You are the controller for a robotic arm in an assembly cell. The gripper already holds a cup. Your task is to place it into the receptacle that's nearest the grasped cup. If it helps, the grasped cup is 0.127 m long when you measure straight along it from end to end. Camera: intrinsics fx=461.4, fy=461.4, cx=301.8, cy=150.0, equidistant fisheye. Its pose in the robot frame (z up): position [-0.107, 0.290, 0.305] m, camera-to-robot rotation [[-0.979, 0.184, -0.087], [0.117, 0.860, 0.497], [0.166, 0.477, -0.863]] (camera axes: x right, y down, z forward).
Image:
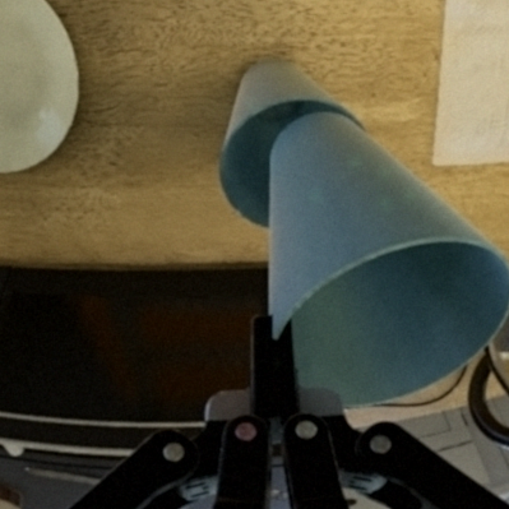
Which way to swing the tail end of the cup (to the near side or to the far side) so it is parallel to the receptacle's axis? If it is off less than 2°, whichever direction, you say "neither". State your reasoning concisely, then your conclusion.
Leading end at (318, 155)
50 mm back along its center line: (342, 208)
If it were straight, that would be at (339, 208)
The difference has a component of 0.7 px to the far side
At about 1.71 px/mm, that's 0.7 / 1.71 = 0.4 mm
Its tail end leans asin(0.4 / 50) = 0° that way
Answer: neither

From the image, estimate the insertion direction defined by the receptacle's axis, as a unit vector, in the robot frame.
[0.00, 0.00, -1.00]

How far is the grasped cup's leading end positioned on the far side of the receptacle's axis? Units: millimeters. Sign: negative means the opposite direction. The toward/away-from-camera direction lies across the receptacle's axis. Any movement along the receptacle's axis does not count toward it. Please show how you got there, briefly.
Leading end at (318, 155), receptacle at (297, 170)
Gap along the axis ≈ 3.1 mm
Pushed straight in, it lands at (317, 152)
Its miss has a component of 10.6 px to the near side
Scale that way ≈ 1.53 px/mm
Offset = 10.6 / 1.53 = 6.9 mm
Answer: -6.9

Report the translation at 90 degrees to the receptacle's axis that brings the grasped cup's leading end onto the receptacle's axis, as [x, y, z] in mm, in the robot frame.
[12.0, 9.2, 0.0]

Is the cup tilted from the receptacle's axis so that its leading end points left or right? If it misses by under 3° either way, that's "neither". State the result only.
neither

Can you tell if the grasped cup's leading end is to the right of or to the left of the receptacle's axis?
right
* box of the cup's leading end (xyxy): [270, 111, 363, 194]
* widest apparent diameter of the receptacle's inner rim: 150 px
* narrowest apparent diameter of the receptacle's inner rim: 127 px
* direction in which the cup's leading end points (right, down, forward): [-0.19, -0.48, 0.86]
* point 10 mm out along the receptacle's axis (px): (300, 179)
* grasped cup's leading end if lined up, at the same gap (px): (298, 173)
